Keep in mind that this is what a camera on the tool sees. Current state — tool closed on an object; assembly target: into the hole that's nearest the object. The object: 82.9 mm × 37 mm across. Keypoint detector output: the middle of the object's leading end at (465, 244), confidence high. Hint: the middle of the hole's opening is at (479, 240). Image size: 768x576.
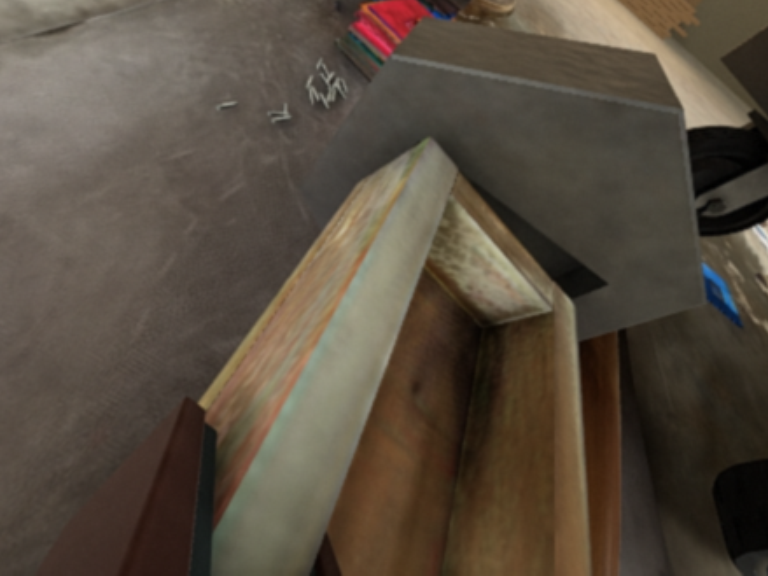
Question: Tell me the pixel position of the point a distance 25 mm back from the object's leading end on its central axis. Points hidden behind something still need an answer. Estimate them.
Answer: (451, 300)
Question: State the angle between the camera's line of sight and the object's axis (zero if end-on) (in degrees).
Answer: 45
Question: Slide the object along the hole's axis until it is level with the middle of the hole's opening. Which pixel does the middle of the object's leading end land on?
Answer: (469, 229)
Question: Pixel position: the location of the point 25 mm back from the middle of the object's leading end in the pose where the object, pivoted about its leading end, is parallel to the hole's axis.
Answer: (451, 304)
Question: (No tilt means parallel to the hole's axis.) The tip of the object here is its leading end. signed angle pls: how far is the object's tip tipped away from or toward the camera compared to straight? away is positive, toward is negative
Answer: +5°
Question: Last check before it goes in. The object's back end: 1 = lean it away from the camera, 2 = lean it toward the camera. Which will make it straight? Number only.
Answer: 1
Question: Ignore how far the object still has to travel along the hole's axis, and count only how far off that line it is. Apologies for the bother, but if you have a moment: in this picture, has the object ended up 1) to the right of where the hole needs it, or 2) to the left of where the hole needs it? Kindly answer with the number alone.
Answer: 2
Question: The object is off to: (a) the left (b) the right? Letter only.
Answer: a
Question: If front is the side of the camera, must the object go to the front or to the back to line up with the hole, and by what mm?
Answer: To the back, 4.3 mm.
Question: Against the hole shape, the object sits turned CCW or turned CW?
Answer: CW
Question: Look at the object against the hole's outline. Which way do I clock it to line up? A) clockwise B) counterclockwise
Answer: B
